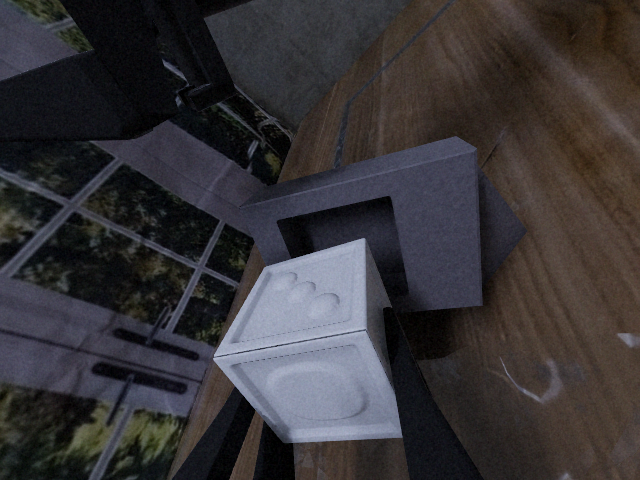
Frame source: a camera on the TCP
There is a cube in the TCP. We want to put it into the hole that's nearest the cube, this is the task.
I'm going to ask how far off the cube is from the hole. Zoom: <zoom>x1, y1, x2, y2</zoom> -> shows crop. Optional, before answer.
<zoom>170, 110, 470, 410</zoom>
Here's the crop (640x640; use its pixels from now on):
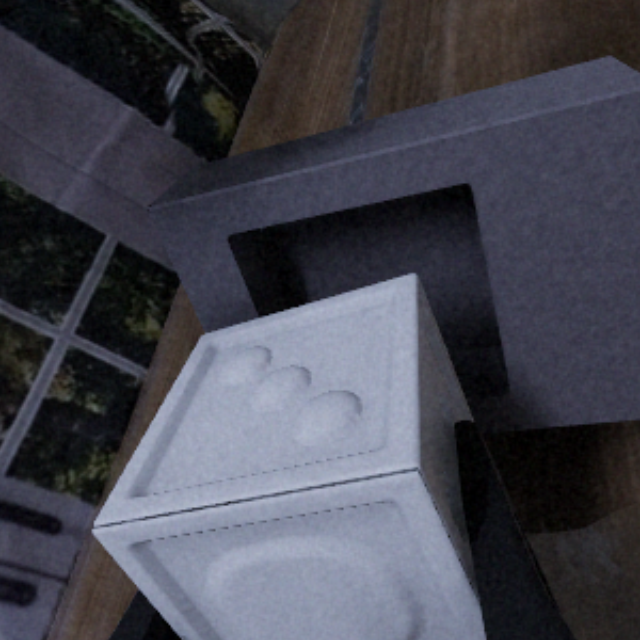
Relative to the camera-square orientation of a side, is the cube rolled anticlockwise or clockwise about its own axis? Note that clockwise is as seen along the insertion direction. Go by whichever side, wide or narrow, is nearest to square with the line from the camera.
anticlockwise
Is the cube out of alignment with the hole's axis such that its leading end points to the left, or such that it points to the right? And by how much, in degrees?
2 deg left
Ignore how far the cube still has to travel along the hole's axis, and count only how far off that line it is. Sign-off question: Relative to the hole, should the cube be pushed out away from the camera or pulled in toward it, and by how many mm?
In toward the camera, 19.6 mm
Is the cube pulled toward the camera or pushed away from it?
pushed
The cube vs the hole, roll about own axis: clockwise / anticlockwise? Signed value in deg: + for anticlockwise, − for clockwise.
6
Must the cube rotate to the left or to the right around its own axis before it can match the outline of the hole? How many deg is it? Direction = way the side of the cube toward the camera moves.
6 deg right
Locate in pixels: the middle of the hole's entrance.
[372, 317]
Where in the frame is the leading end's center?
[346, 394]
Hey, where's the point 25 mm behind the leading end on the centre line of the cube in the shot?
[333, 476]
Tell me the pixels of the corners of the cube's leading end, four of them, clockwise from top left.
[200, 333], [417, 269], [487, 452], [292, 488]
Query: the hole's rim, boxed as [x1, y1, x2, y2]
[225, 182, 511, 416]
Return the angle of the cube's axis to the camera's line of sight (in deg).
41
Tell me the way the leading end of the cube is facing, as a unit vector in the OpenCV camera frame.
[0.14, -0.48, 0.87]
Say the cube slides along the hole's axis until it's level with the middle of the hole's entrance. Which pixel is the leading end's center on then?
[349, 379]
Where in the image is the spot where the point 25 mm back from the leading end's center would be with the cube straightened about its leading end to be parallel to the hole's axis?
[328, 477]
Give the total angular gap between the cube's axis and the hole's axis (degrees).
2
